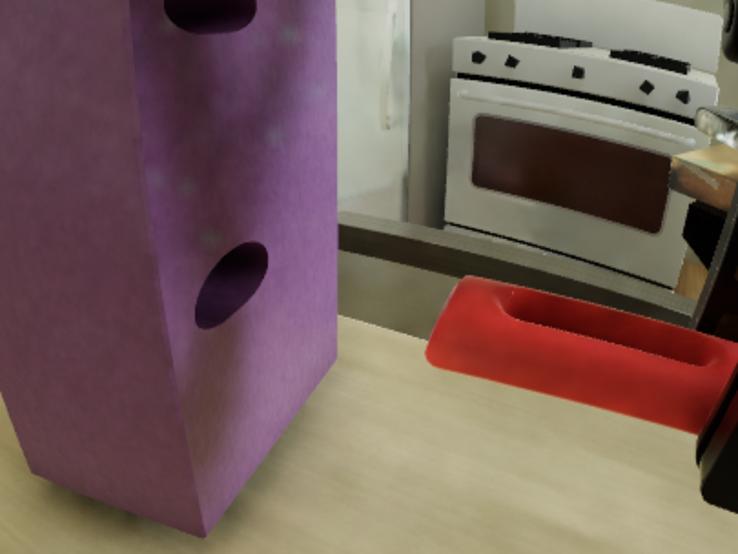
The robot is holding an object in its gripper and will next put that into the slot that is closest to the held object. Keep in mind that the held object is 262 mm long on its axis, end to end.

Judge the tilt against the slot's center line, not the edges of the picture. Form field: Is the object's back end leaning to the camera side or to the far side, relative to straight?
The back end leans 3° to the camera side.

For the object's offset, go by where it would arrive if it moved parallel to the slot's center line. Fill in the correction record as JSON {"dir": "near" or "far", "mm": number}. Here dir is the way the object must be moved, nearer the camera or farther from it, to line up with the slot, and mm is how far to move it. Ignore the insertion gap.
{"dir": "far", "mm": 0.9}

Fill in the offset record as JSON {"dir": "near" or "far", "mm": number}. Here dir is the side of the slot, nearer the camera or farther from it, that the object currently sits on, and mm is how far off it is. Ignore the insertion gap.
{"dir": "near", "mm": 0.9}

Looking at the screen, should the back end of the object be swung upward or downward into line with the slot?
upward

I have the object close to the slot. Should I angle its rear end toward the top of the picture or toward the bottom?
Top

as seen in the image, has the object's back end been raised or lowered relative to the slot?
it's been lowered.
